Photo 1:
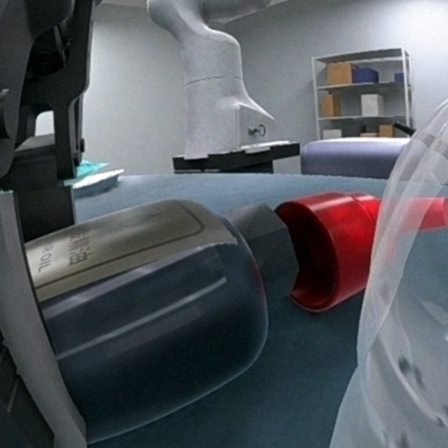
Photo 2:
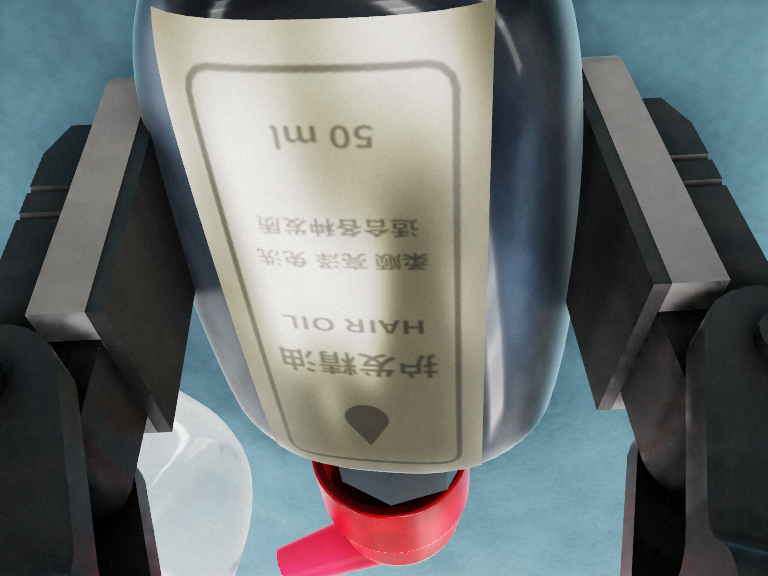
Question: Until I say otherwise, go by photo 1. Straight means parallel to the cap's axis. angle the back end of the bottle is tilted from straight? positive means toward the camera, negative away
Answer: -2°
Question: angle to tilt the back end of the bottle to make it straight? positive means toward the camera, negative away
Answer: +2°
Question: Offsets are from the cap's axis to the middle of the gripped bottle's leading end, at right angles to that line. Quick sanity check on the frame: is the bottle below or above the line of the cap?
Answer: Above
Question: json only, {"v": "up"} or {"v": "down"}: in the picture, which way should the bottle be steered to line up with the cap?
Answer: {"v": "down"}
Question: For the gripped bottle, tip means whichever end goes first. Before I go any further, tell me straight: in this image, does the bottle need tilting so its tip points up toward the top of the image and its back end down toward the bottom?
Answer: No
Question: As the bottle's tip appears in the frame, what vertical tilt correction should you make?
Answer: Tip tilted down
